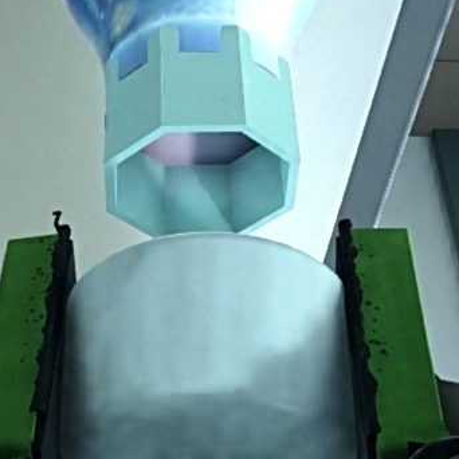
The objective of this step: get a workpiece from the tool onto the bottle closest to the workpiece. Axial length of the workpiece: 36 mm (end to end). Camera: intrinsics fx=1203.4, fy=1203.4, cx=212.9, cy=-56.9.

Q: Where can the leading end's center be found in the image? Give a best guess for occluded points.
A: (208, 307)
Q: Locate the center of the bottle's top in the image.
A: (201, 186)
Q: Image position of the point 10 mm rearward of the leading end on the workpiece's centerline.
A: (209, 385)
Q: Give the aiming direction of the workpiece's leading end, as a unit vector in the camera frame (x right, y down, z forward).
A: [-0.01, -0.68, 0.74]
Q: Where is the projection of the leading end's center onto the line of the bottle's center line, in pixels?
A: (209, 344)
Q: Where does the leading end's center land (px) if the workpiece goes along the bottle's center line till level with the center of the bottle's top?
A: (201, 147)
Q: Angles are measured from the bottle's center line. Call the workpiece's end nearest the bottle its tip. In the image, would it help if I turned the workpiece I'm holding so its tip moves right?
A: No
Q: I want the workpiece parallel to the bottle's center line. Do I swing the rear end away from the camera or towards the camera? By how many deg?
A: 0.5° towards
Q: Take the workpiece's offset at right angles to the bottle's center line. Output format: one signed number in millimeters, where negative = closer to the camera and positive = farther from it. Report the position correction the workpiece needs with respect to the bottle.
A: 8.8
